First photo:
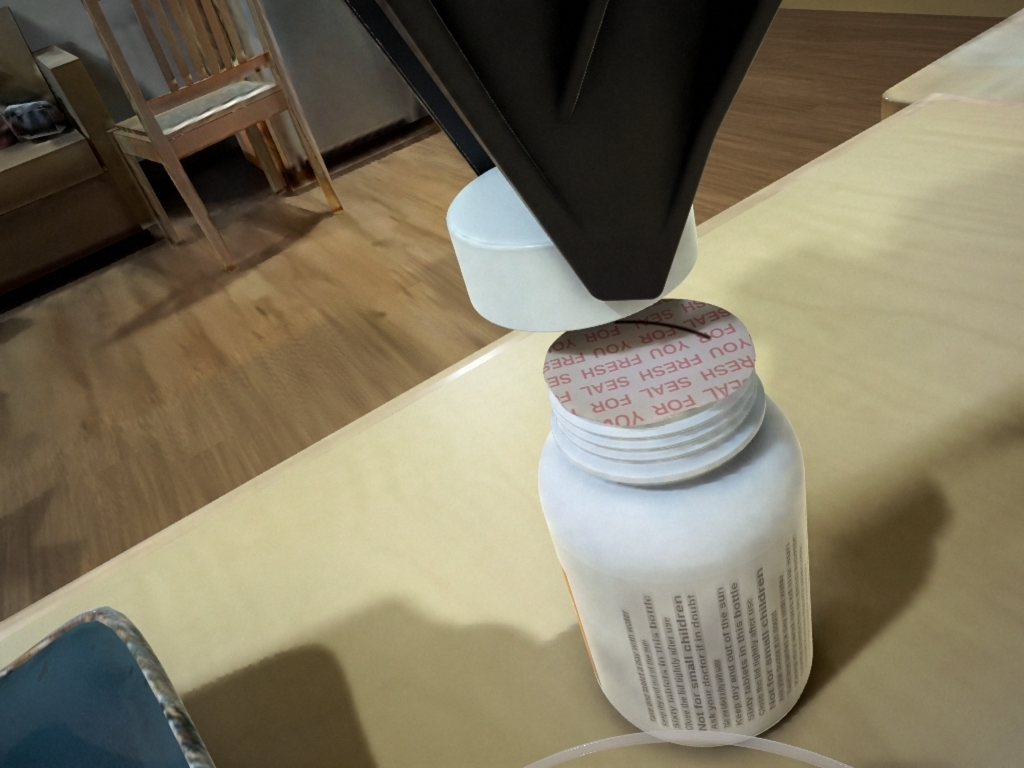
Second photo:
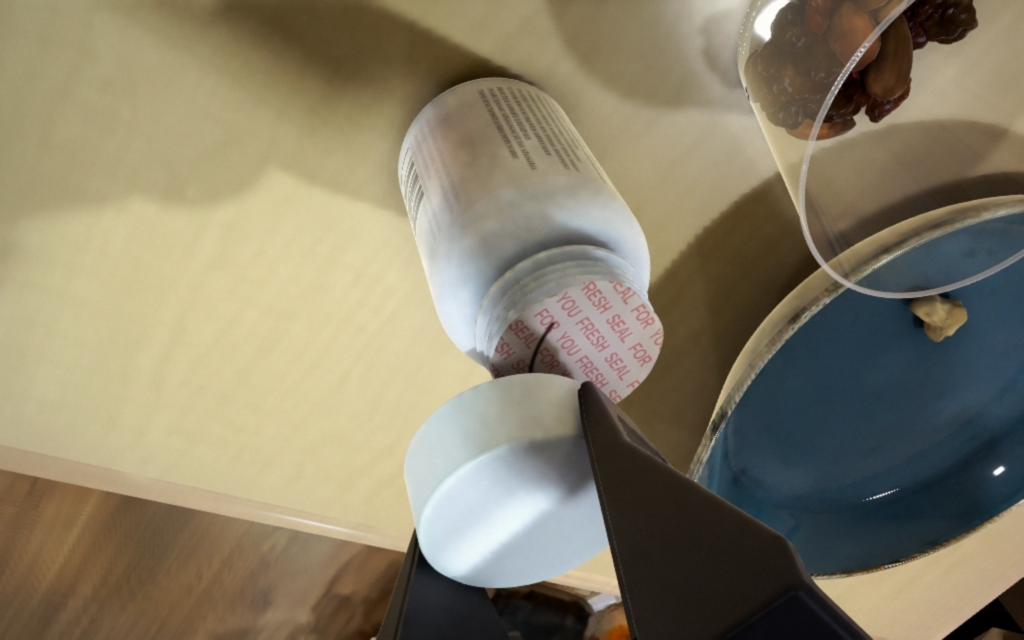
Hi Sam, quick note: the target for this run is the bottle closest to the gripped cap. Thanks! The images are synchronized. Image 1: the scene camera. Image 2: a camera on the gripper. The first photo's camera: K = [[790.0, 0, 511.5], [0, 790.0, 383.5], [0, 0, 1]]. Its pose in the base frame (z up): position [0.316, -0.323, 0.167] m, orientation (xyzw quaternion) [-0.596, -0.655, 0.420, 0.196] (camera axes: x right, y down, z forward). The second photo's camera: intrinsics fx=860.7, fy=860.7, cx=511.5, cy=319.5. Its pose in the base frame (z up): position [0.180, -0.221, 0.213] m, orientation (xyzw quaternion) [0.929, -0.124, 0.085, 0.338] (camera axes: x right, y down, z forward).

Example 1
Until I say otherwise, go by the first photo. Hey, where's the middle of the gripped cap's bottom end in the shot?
(580, 266)
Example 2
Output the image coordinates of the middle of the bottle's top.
(643, 355)
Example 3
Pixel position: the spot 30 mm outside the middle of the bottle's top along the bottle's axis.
(614, 197)
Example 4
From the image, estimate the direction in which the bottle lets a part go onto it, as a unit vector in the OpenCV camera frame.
[0.24, 0.78, 0.57]
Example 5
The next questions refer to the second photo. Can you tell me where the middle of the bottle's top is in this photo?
(581, 357)
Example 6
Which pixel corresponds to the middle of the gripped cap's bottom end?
(510, 453)
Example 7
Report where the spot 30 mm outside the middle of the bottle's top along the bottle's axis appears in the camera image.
(632, 465)
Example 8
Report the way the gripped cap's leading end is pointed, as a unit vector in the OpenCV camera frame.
[-0.25, -0.61, 0.76]
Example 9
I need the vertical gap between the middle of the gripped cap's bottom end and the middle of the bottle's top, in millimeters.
8.1 mm
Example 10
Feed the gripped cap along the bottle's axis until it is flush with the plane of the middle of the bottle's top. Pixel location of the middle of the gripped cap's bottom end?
(501, 426)
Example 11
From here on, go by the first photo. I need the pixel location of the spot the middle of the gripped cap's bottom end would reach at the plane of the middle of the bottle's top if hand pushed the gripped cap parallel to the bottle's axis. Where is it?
(588, 302)
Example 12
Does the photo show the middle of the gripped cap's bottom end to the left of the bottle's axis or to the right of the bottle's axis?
left
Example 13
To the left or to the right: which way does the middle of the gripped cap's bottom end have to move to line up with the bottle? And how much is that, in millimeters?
right, 7.8 mm
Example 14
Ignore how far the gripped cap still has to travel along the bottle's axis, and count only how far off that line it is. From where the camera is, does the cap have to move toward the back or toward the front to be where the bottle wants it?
front
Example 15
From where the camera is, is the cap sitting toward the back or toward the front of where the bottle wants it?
back
